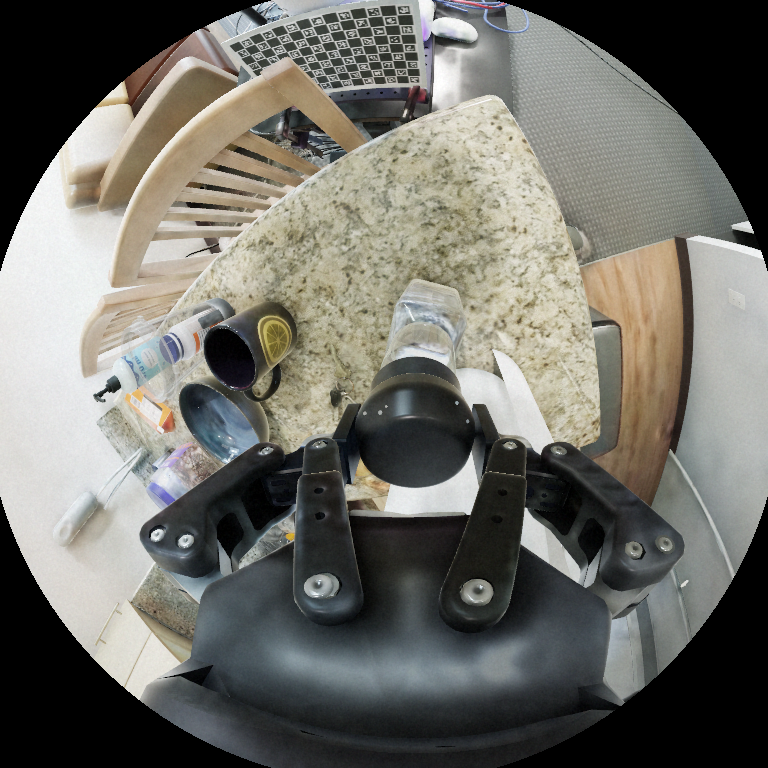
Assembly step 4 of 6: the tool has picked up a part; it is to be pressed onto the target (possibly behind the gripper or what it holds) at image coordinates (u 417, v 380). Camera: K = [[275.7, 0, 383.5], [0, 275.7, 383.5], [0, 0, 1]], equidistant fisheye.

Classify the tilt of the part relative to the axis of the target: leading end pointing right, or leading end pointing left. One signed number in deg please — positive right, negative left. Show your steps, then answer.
Leading end at (415, 396)
30 mm back along its center line: (414, 438)
If it were straight, that would be at (408, 434)
The difference has a component of 7.1 px right
At about 2.32 px/mm, that's 7.1 / 2.32 = 3.1 mm
Its tail end leans asin(3.1 / 30) = 6° that way, so its leading end points left
Final answer: -6
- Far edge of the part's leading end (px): (408, 430)
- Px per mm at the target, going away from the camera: 1.5
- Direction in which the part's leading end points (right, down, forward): [0.10, -0.56, 0.82]
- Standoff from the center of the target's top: 16.4 mm
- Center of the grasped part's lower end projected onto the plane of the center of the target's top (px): (418, 381)
